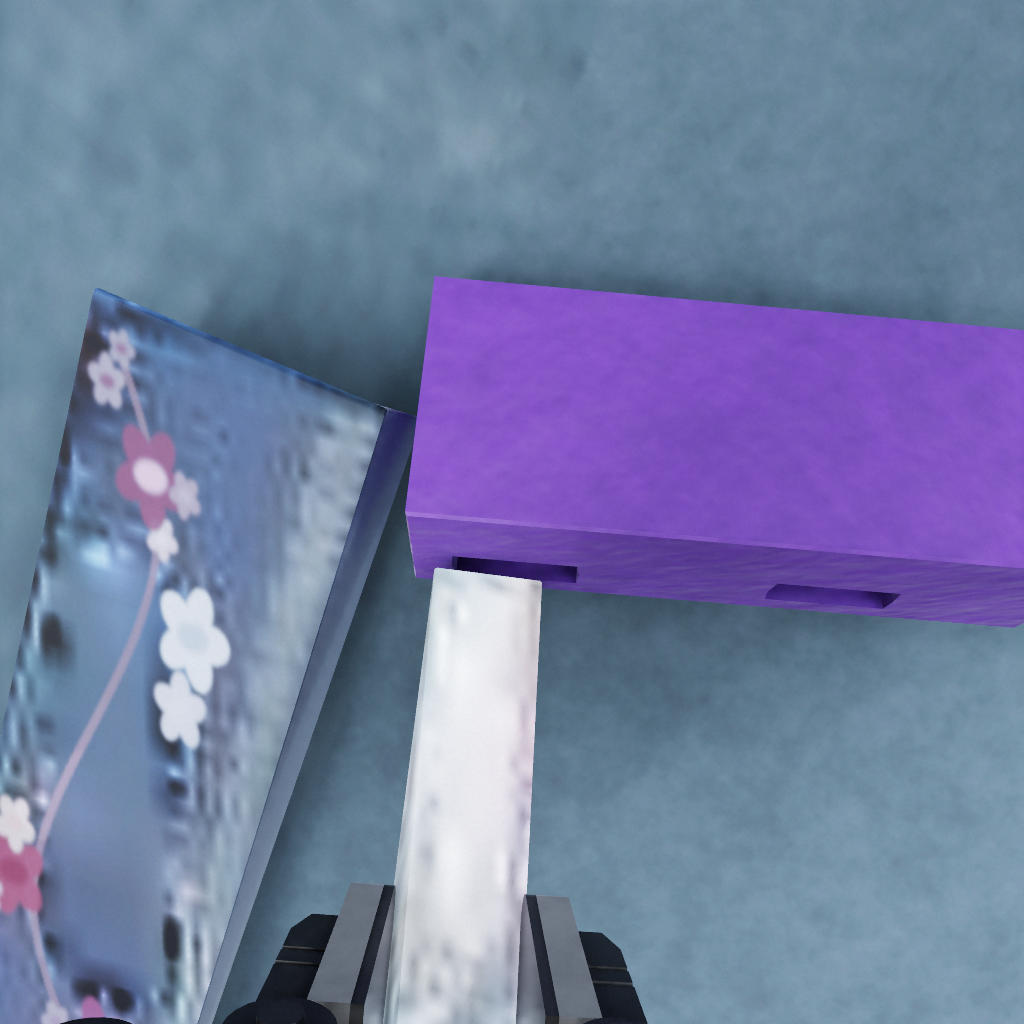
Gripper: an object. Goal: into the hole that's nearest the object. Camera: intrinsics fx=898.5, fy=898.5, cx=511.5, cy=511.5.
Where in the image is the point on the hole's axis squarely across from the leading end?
(514, 583)
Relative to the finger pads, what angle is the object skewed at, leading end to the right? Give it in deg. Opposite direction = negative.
1
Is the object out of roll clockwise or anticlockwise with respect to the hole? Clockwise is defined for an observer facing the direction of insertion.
clockwise
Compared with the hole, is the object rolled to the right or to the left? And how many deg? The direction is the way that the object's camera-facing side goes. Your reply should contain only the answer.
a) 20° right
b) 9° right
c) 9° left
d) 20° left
b
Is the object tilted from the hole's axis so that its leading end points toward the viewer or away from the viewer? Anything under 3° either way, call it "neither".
neither
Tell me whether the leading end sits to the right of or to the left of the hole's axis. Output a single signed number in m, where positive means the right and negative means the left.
-0.0050
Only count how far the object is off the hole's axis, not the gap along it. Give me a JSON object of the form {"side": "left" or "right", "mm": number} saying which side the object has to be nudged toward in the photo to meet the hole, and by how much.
{"side": "right", "mm": 5.0}
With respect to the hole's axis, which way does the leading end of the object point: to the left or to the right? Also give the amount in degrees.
0°
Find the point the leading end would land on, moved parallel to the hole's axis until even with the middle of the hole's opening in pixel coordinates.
(488, 566)
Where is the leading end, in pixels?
(487, 579)
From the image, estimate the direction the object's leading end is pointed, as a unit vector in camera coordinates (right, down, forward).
[0.07, -0.91, 0.40]
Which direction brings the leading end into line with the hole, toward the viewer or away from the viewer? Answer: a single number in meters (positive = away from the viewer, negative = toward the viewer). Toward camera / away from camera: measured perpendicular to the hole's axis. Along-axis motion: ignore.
0.0007
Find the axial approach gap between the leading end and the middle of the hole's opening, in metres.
0.0025 m
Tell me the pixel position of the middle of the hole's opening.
(515, 570)
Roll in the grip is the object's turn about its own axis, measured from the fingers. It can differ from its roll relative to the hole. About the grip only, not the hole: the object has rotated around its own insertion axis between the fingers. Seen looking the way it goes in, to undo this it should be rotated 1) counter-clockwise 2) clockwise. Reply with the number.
1
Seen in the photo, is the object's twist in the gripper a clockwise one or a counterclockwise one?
It's a clockwise twist.
